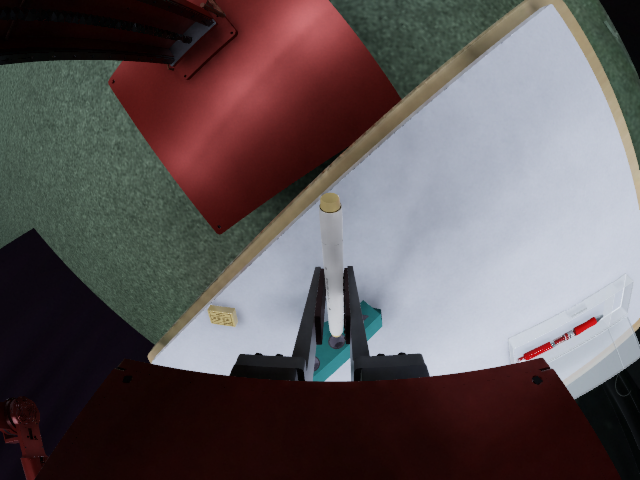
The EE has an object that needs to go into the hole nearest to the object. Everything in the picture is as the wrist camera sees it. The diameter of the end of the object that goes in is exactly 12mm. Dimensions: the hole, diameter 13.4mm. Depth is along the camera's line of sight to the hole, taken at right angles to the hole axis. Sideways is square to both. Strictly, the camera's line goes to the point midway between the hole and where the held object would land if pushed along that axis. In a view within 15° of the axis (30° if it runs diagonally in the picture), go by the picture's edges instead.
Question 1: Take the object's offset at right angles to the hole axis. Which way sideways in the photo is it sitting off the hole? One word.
right
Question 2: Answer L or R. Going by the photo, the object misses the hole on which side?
R
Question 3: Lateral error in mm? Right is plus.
3 mm
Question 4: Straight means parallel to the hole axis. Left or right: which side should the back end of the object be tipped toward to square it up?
Left
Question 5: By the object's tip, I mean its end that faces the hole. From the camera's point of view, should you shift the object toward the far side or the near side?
The near side
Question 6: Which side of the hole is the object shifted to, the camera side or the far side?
The far side, 2 mm.
